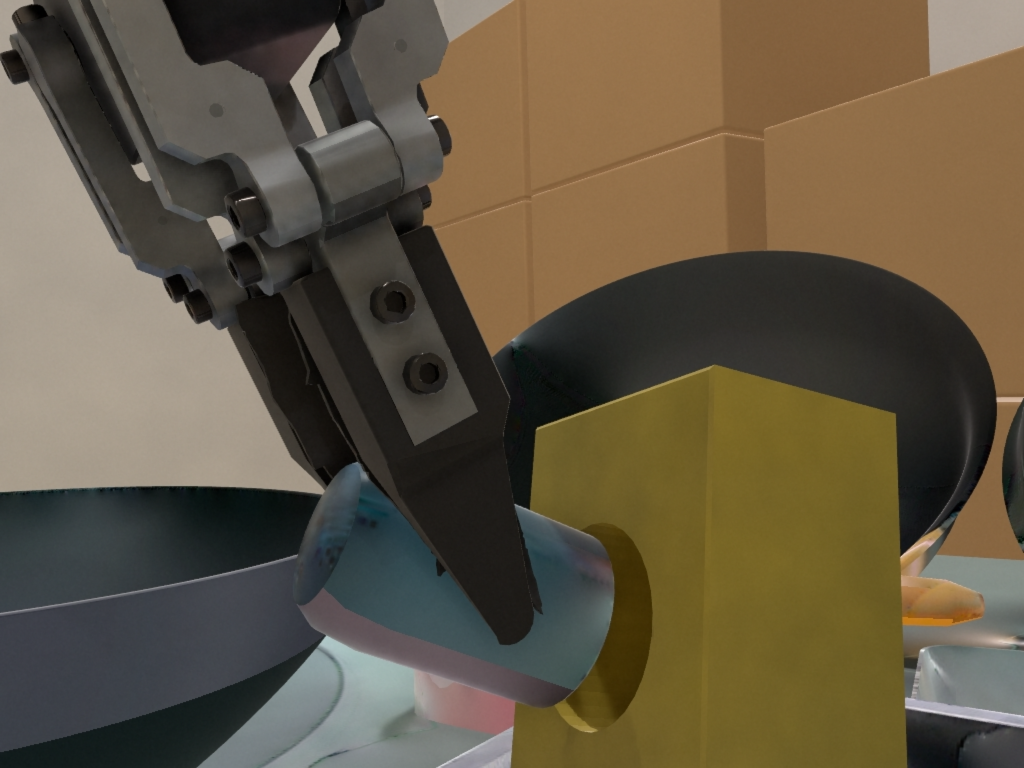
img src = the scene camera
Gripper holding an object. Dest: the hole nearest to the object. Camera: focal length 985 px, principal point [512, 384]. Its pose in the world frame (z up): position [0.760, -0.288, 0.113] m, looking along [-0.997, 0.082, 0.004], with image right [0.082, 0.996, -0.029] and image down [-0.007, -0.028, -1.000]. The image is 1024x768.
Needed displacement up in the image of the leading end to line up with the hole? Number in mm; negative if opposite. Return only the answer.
0
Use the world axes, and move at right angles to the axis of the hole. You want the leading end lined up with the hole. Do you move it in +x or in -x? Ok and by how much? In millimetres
0 mm
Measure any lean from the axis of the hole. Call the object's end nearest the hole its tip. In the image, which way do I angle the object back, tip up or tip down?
Tip up
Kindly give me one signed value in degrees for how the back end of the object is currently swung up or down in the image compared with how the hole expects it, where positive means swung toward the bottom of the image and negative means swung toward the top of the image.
-11°
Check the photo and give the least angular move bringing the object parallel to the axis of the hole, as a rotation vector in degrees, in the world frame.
[10, 4, 1]
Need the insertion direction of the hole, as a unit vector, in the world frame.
[-0.37, 0.90, -0.23]
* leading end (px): [562, 619]
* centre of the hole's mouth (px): [591, 624]
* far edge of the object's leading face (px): [519, 614]
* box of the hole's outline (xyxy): [540, 522, 652, 731]
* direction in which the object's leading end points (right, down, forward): [0.83, 0.39, 0.39]
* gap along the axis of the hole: 6 mm
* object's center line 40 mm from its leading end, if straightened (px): [338, 593]
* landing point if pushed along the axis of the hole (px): [591, 623]
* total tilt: 11°
